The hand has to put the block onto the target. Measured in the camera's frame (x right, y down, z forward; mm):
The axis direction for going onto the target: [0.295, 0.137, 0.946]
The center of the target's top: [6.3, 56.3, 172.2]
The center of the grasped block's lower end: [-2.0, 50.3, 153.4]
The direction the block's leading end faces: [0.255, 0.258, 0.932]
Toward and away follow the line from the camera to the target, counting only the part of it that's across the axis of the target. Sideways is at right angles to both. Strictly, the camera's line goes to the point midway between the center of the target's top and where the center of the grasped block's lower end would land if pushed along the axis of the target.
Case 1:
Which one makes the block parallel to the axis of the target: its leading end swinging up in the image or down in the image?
up

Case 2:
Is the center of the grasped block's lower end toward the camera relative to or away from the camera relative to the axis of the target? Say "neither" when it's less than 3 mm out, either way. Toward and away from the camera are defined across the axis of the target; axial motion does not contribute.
neither

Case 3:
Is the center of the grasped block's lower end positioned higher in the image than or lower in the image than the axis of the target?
higher

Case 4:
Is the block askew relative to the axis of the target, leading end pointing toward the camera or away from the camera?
away
